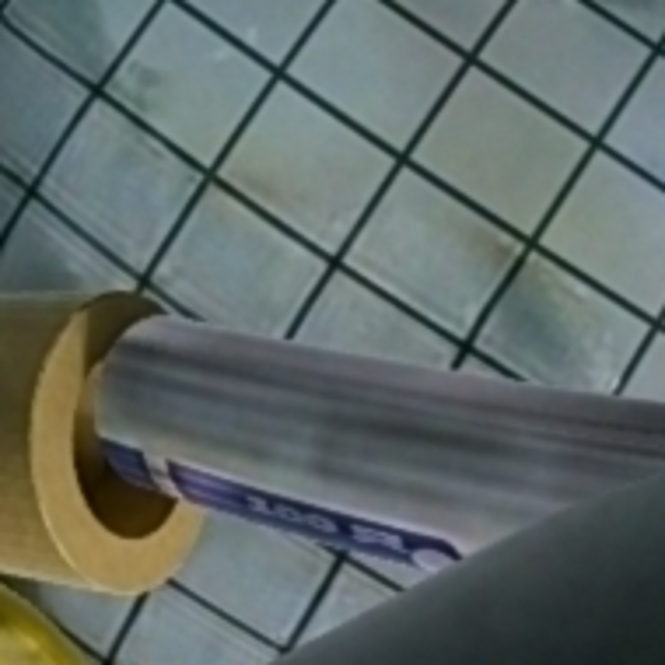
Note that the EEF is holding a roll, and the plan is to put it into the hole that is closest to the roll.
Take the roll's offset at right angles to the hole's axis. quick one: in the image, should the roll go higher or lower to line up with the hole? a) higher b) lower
b
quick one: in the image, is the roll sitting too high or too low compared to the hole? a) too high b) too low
a
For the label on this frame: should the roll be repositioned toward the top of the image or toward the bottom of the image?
Bottom
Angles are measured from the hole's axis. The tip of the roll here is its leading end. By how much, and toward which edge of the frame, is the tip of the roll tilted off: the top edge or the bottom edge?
10° toward the top edge
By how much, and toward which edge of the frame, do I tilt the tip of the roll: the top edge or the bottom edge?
10° toward the bottom edge
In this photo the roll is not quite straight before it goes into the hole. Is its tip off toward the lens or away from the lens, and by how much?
Away from the lens, 6°
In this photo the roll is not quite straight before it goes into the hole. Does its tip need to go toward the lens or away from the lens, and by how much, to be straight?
Toward the lens, 6°
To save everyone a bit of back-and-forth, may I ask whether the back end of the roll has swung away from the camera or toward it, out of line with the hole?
Toward
